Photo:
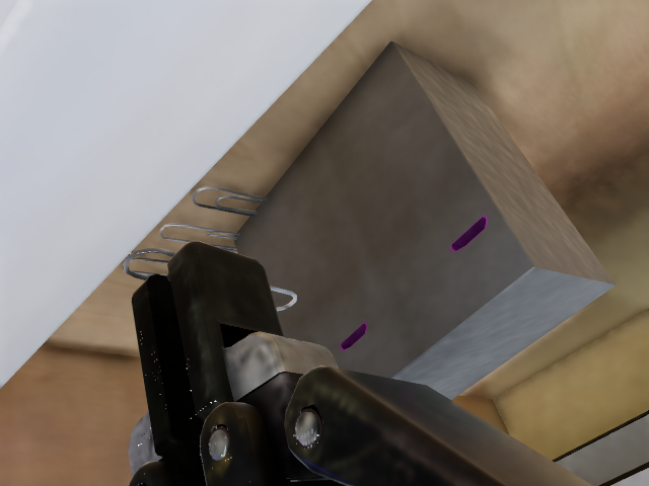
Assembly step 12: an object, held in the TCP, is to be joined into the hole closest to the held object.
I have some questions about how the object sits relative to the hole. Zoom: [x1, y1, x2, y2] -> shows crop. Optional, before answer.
[210, 210, 440, 440]
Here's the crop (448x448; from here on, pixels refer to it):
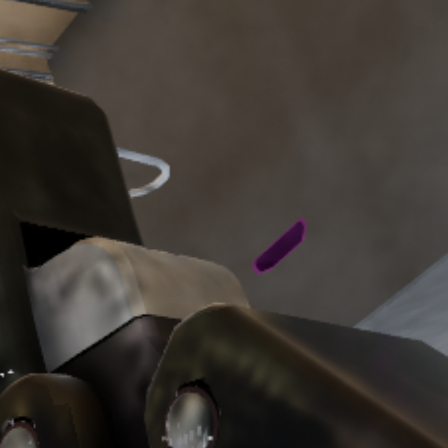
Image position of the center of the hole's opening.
[280, 248]
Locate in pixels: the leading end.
[159, 185]
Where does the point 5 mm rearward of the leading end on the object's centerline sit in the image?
[132, 177]
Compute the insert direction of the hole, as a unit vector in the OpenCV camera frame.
[0.75, 0.14, 0.64]
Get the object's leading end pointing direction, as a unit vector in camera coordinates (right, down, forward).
[0.66, 0.26, 0.71]
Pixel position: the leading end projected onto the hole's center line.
[128, 239]
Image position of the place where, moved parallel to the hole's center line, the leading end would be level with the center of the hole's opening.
[311, 200]
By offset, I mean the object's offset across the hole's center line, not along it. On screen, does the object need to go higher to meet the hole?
No
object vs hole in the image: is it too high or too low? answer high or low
high
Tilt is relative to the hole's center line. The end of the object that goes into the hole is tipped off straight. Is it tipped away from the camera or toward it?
away
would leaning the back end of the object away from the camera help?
yes
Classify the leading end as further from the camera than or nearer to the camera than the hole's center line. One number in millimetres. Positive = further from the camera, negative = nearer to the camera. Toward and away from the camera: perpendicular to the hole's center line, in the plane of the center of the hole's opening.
-5.7
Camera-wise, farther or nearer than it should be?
Nearer
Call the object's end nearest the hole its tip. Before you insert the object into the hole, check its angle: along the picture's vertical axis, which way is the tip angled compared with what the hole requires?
Down
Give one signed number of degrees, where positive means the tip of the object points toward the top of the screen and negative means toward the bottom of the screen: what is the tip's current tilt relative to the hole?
-7
